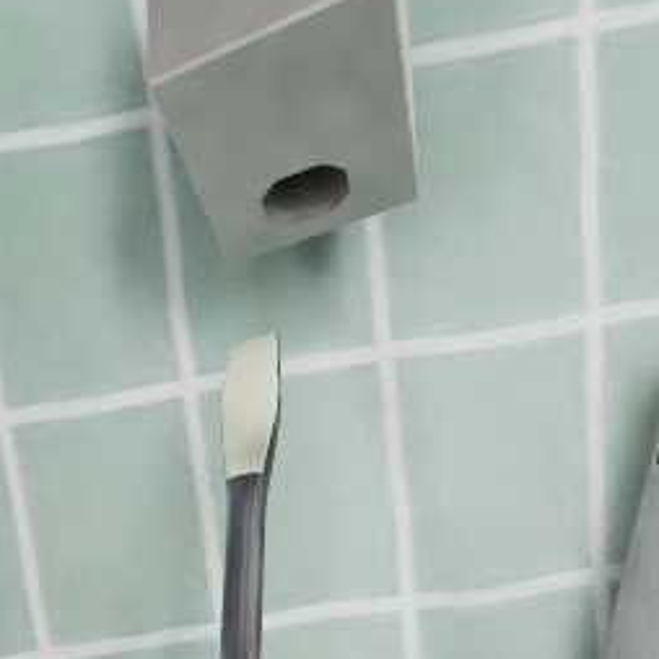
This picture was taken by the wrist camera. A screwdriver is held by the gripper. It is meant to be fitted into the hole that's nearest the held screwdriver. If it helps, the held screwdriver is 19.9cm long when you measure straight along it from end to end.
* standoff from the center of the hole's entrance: 20.7 mm
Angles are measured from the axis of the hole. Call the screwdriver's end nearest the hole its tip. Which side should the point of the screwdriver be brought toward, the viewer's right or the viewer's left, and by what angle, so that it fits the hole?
The viewer's left, 2.9°
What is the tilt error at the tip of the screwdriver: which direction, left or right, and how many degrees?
Right, 2.9°
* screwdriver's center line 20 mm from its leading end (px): (249, 450)
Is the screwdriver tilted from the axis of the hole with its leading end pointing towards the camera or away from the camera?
away
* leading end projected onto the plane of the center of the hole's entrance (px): (250, 223)
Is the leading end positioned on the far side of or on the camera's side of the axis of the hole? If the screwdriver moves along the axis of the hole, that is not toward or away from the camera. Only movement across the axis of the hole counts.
far side
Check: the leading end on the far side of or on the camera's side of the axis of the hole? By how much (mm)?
3.3 mm to the far side
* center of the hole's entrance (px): (304, 196)
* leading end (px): (253, 341)
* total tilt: 7.8°
